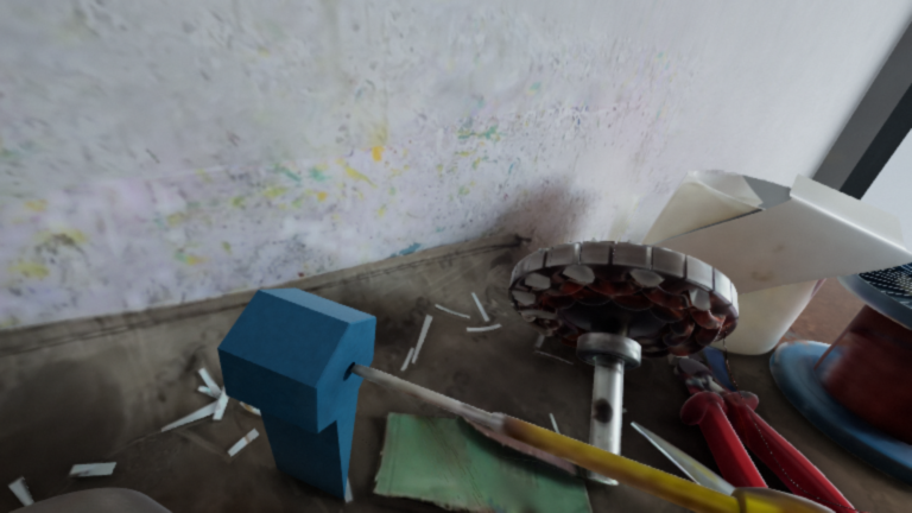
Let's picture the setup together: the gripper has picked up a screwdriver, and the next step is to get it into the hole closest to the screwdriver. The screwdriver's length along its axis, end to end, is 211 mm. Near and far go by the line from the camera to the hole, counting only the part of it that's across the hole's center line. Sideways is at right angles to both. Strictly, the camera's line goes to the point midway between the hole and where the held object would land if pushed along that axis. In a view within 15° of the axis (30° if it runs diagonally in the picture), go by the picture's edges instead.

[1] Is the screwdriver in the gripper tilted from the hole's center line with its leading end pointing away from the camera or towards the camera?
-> away
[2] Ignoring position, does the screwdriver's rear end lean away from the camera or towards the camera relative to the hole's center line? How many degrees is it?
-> towards, 6°
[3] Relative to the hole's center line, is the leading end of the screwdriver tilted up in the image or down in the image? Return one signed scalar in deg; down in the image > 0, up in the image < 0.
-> 0
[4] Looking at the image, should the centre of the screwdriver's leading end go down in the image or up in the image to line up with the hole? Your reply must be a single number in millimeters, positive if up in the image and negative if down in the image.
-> -1.6
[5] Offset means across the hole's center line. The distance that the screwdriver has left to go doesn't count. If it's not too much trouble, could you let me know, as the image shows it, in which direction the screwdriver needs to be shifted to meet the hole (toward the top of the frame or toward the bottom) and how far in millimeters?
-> Toward the bottom of the frame, 1.6 mm
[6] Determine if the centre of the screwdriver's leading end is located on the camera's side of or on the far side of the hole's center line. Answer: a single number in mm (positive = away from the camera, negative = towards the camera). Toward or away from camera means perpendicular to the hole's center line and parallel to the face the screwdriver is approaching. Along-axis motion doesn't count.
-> -5.9
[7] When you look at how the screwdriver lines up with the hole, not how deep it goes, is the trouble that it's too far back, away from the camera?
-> No
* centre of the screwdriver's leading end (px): x=353, y=367
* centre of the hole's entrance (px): x=349, y=371
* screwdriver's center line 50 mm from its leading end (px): x=500, y=423
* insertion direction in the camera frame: [-0.94, -0.29, 0.20]
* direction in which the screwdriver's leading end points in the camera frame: [-0.93, -0.25, 0.28]
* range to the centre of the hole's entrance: 14.6 cm
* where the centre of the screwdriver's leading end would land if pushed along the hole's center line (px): x=345, y=364
